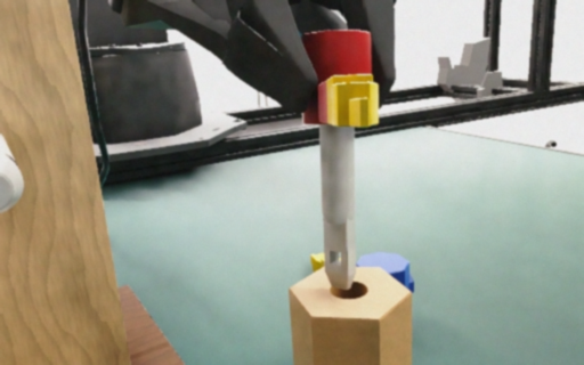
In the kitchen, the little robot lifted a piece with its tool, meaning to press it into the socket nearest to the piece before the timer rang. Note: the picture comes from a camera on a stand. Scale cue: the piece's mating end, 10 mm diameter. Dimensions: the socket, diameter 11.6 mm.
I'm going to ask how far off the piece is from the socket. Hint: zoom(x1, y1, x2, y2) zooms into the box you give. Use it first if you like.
zoom(270, 170, 440, 340)
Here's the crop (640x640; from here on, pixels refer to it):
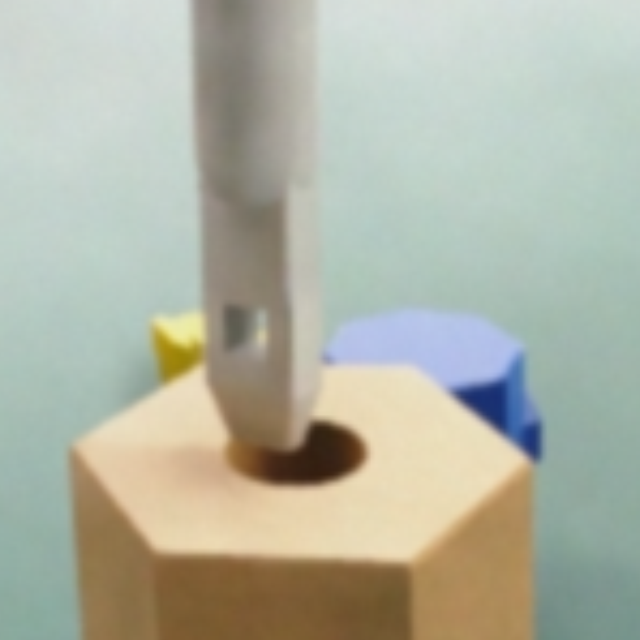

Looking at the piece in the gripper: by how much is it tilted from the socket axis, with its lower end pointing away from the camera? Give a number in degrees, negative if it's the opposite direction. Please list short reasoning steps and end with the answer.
Lower end at [265, 443]
30 mm back along its center line: [255, 73]
If it were straight, that would be at [251, 86]
The difference has a component of 17.1 px farther from the camera
At about 3.9 px/mm, that's 17.1 / 3.9 = 4.4 mm
Its tail end leans asin(4.4 / 30) = 8° that way, so its lower end points closer to the camera
So: -8

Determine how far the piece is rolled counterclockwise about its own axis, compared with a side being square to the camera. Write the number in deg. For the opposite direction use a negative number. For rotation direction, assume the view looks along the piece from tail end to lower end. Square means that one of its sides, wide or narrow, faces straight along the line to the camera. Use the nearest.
-35
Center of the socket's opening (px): [295, 451]
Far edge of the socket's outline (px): [294, 417]
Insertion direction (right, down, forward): [0.06, 0.96, 0.28]
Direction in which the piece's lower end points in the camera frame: [0.04, 0.99, 0.14]
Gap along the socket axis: 1.4 mm
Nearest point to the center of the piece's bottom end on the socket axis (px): [295, 435]
